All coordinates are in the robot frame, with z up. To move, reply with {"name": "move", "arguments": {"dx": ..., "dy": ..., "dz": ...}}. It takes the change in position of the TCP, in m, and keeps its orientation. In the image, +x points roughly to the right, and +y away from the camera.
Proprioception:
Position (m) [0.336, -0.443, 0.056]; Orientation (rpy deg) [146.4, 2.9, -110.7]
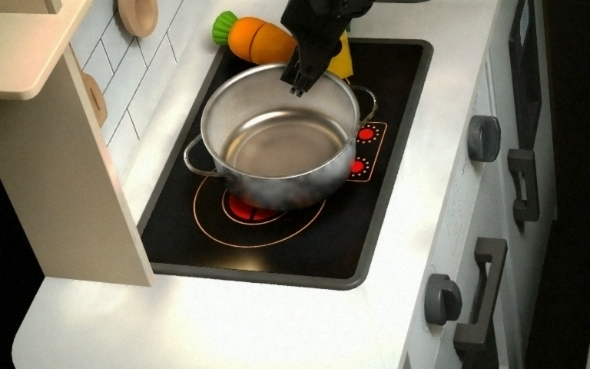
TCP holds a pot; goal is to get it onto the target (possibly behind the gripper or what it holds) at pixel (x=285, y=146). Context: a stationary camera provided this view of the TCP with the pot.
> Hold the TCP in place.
{"name": "move", "arguments": {"dx": 0.000, "dy": 0.000, "dz": 0.000}}

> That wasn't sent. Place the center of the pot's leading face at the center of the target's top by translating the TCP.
{"name": "move", "arguments": {"dx": -0.002, "dy": 0.030, "dz": -0.010}}
